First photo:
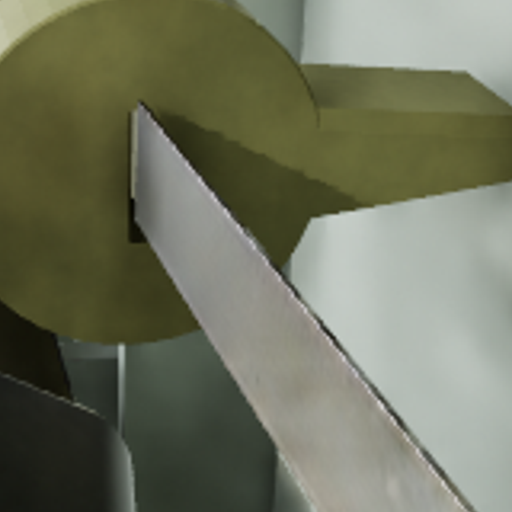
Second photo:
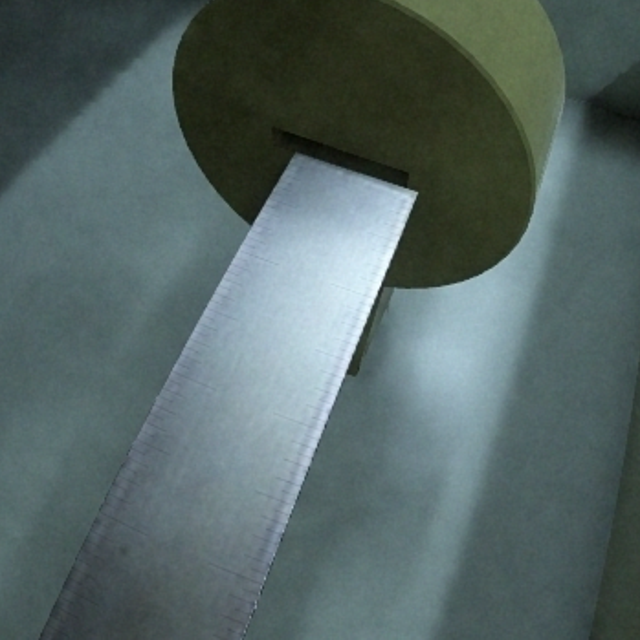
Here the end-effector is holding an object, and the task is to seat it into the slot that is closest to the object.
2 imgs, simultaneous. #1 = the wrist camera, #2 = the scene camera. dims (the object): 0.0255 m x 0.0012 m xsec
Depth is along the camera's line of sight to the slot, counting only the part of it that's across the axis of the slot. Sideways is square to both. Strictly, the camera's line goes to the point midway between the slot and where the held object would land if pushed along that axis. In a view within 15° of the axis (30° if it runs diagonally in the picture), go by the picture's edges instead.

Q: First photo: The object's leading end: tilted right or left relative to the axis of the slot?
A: Left
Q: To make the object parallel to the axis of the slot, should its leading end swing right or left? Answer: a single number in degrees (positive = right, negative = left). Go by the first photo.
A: 3
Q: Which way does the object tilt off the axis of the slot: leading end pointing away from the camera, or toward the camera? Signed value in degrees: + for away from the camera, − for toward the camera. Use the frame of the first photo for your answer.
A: 1
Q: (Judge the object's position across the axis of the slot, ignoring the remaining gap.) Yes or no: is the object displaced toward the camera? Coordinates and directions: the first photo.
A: Yes
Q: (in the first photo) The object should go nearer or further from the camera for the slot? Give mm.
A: Further, 5.3 mm.
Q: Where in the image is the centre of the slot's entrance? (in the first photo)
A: (141, 177)
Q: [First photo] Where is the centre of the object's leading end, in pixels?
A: (138, 160)
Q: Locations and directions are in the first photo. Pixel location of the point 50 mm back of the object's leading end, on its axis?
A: (208, 259)
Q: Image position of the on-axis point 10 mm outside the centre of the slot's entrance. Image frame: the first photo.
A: (151, 196)
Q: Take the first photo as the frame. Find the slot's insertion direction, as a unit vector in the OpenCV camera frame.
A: [-0.19, -0.35, 0.92]
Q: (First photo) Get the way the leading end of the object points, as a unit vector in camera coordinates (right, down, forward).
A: [-0.23, -0.32, 0.92]
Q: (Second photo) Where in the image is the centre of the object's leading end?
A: (356, 173)
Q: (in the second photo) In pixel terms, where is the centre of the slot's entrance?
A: (338, 158)
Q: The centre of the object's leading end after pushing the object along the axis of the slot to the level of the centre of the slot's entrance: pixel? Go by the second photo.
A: (362, 162)
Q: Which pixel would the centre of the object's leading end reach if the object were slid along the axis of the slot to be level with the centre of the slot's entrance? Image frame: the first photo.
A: (135, 154)
